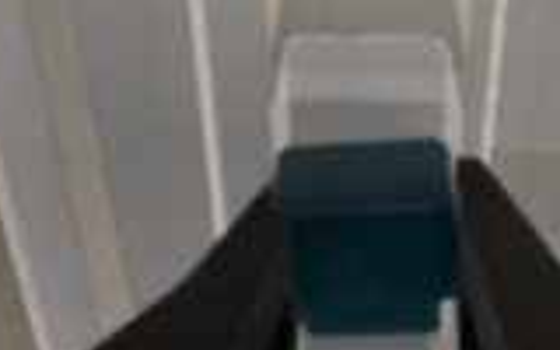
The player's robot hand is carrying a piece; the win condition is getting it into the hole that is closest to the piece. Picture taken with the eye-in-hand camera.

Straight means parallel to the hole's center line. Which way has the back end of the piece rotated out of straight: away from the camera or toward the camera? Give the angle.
Away from the camera, 2°
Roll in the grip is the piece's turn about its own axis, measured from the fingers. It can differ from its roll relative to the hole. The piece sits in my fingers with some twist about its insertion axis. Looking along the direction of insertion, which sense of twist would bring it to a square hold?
Clockwise
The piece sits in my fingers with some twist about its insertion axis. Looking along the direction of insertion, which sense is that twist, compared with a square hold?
Counterclockwise
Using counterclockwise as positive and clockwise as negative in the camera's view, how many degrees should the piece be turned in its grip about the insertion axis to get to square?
-5°
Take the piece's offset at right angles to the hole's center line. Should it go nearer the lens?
Yes
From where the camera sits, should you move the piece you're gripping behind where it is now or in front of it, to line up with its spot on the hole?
In front
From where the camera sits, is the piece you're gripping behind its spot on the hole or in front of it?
Behind
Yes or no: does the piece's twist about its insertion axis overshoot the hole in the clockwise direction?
No
